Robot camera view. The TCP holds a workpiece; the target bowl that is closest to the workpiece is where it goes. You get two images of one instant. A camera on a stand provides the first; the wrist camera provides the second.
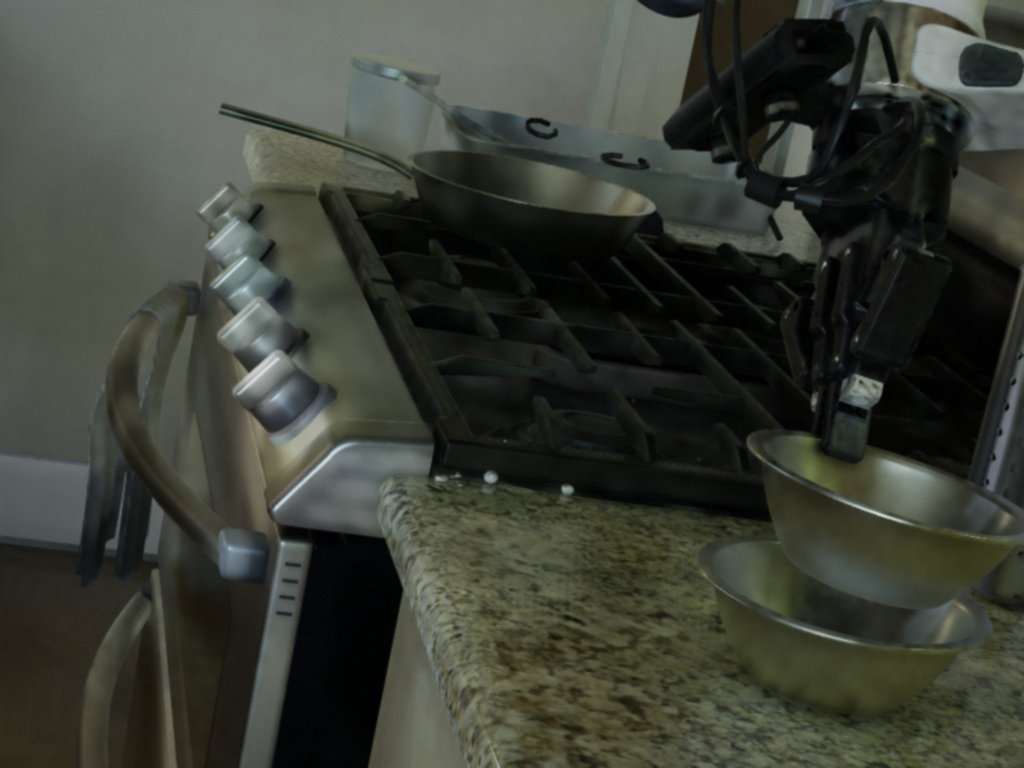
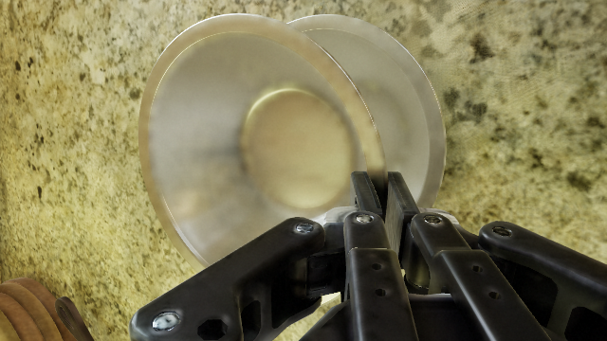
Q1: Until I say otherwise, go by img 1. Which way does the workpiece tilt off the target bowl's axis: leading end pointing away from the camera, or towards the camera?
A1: towards

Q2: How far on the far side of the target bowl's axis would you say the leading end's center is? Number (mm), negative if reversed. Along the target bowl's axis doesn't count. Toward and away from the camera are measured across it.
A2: -5.6

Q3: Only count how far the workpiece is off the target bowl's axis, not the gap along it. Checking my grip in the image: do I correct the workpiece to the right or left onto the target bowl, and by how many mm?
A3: Left, 7.1 mm

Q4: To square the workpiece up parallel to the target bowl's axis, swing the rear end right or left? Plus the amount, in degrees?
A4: 4° left
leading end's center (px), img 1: (862, 579)
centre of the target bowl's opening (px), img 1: (843, 588)
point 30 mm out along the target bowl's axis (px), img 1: (858, 529)
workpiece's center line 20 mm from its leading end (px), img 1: (875, 539)
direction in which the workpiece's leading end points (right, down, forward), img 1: [-0.27, 0.94, 0.21]
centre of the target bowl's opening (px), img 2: (316, 146)
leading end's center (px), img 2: (295, 152)
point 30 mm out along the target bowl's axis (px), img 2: (287, 153)
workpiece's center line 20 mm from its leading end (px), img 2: (275, 160)
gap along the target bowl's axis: 8.5 mm
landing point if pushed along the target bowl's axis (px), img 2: (303, 150)
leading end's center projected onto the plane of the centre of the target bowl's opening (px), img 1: (857, 596)

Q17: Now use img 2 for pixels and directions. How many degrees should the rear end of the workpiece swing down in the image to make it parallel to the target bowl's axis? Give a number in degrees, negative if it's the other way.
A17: -5

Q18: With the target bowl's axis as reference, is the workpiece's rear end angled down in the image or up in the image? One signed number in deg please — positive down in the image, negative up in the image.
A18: 5
